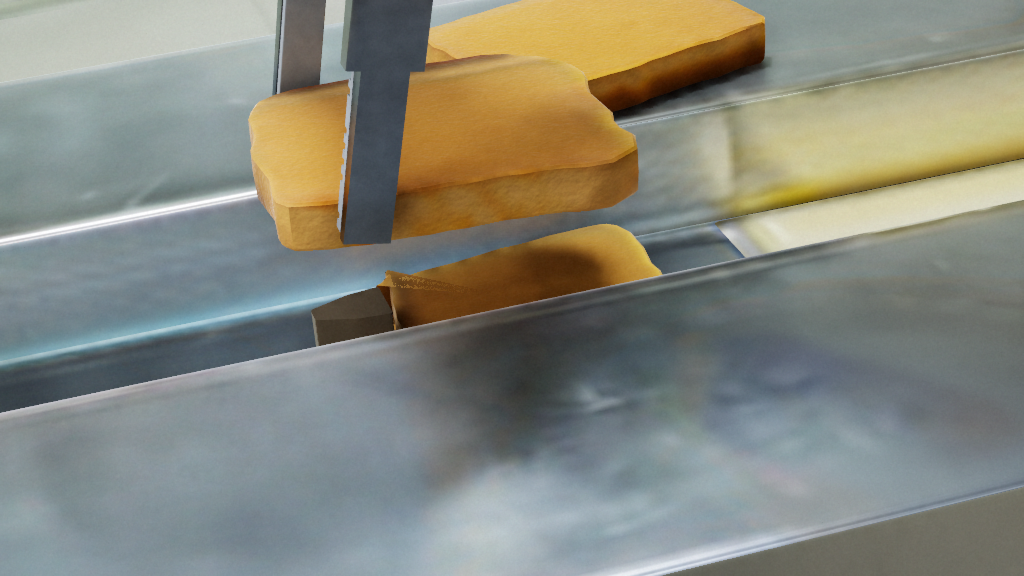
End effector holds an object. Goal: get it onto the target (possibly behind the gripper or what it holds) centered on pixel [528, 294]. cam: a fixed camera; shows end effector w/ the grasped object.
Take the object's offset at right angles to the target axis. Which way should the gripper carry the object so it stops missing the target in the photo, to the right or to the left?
It should carry it to the right.
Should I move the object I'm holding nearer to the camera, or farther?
I should move it farther.
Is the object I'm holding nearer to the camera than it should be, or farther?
It's nearer than it should be.
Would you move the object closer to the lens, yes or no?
No
